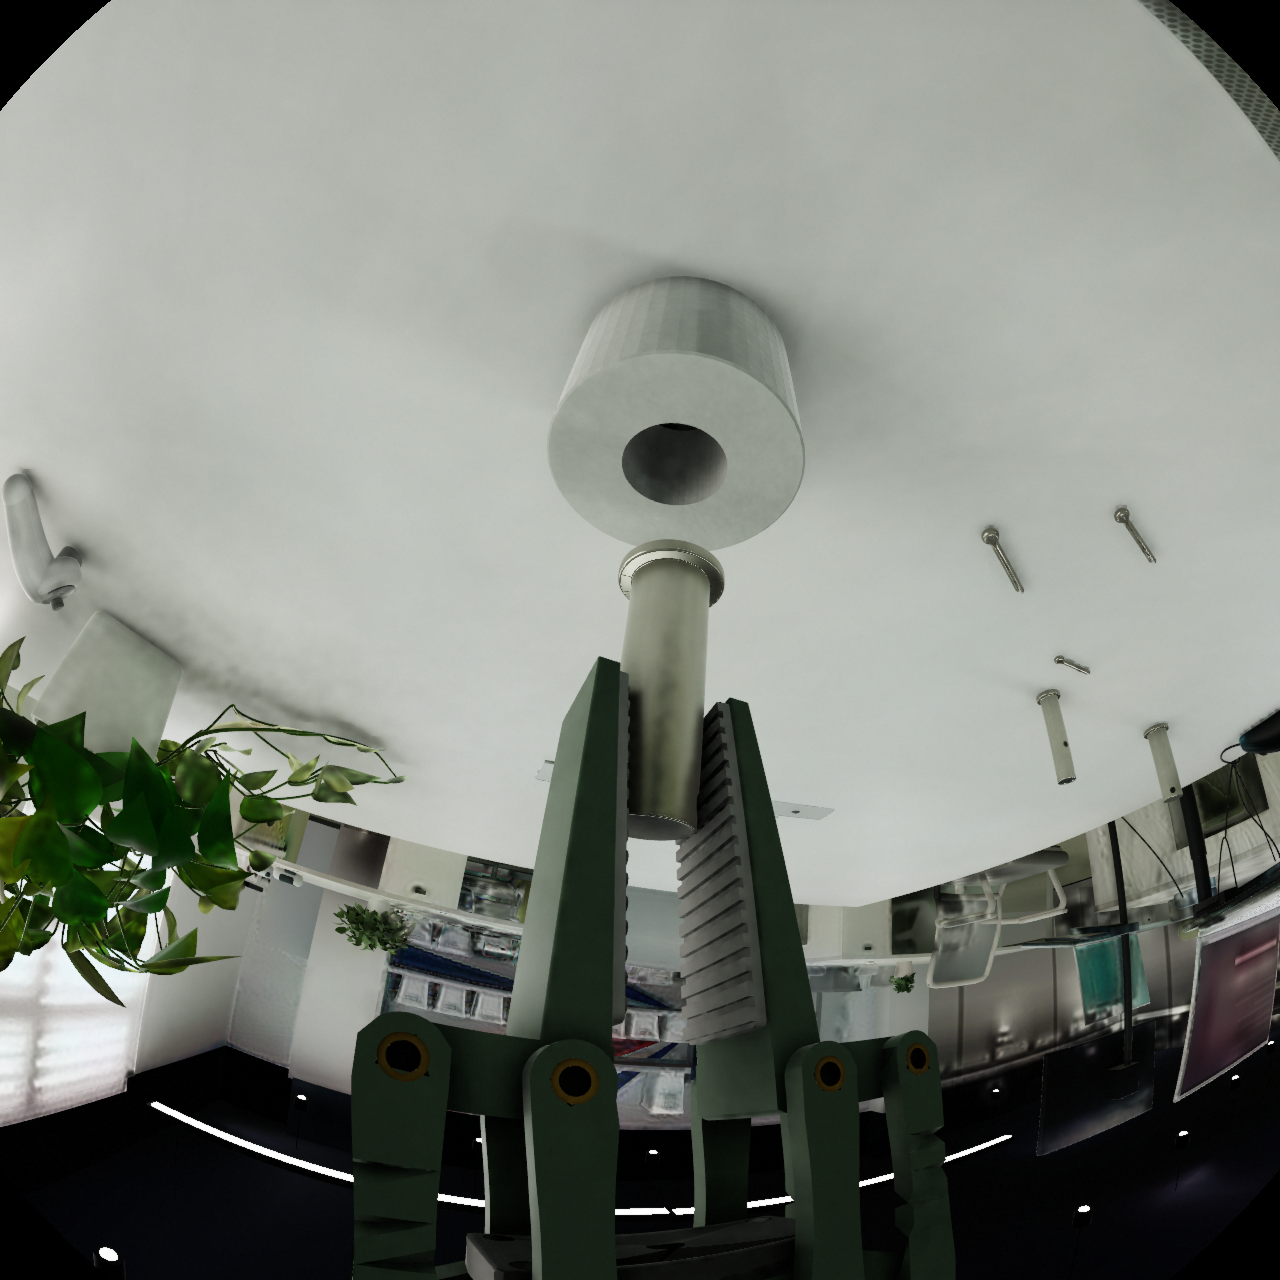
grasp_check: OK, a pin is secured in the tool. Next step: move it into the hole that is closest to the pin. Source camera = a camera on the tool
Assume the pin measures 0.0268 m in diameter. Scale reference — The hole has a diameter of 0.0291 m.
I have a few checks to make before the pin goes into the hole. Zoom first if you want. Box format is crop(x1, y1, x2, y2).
crop(440, 330, 1060, 950)
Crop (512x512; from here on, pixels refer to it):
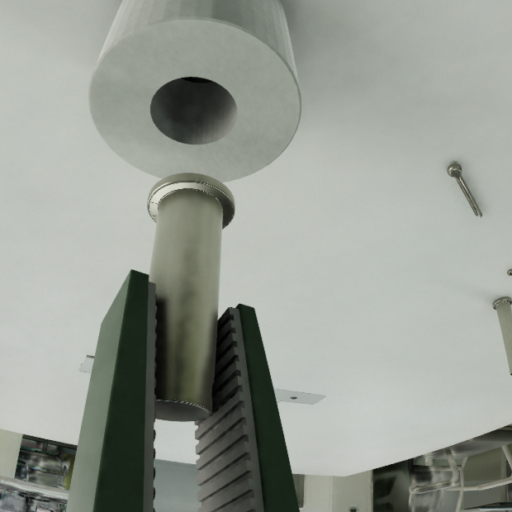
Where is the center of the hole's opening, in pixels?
(193, 112)
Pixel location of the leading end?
(191, 202)
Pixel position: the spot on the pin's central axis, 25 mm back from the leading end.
(185, 270)
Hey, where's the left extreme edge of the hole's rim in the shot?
(150, 108)
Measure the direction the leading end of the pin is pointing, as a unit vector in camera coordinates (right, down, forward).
[0.10, -0.82, 0.56]
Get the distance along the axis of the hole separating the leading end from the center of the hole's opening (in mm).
29.7 mm
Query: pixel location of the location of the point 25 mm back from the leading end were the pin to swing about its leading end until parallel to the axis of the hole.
(184, 270)
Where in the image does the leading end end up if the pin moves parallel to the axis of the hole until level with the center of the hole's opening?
(197, 138)
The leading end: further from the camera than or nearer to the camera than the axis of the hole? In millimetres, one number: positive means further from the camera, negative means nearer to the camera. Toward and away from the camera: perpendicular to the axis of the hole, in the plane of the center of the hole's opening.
11.3
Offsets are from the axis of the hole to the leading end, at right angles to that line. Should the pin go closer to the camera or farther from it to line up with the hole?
Closer
